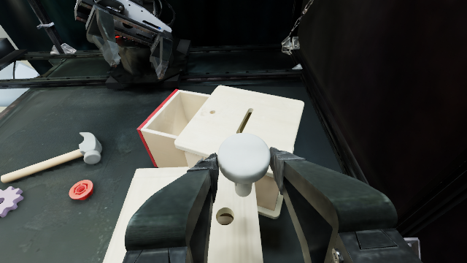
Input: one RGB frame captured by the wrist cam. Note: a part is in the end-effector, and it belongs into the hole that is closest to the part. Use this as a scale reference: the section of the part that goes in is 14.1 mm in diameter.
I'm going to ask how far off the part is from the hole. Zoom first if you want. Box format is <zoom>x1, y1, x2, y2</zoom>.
<zoom>160, 120, 300, 260</zoom>
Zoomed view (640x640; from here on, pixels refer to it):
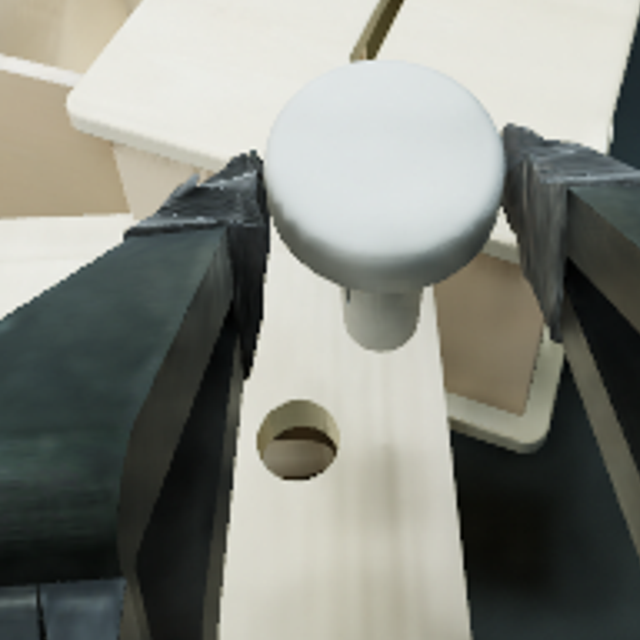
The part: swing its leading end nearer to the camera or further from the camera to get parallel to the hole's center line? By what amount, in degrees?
nearer, 7 degrees
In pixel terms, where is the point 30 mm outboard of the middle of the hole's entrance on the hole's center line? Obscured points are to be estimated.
[289, 362]
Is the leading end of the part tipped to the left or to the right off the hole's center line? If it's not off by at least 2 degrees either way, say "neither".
neither
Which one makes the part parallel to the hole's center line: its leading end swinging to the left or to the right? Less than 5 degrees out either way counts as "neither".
neither
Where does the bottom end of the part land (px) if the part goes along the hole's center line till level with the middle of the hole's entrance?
[380, 394]
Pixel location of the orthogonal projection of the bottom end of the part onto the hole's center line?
[289, 363]
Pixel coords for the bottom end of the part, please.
[381, 316]
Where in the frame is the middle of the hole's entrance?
[298, 439]
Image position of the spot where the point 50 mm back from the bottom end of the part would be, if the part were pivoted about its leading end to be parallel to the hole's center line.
[382, 135]
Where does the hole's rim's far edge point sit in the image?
[297, 399]
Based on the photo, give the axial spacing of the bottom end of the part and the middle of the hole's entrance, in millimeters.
30 mm
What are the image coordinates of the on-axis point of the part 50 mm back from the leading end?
[383, 171]
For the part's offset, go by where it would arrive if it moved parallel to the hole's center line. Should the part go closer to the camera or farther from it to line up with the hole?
Closer
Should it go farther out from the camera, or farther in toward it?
Farther in toward the camera, 8 mm.
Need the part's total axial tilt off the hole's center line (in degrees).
7 degrees
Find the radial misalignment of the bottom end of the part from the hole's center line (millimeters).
19 mm
